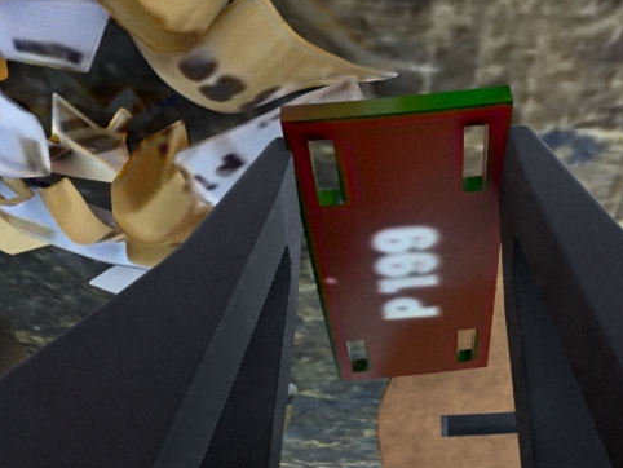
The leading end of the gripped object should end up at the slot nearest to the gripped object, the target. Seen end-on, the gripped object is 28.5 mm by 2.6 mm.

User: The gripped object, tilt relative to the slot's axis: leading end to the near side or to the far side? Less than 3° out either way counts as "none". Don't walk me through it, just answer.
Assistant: none

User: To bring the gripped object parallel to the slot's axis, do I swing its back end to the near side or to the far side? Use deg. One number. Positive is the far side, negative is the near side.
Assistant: 0

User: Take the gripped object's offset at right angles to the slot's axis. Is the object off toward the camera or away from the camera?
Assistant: away from the camera

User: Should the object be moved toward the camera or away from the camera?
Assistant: toward the camera

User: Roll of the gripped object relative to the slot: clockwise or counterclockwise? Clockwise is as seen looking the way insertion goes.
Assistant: Counterclockwise

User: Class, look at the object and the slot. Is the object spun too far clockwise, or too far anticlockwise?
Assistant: anticlockwise

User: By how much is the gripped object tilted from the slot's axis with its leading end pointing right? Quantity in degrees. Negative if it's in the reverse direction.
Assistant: -1
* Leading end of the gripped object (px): (412, 369)
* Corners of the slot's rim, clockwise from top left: (447, 415), (590, 405), (593, 425), (447, 436)
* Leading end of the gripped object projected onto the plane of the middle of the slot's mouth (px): (417, 409)
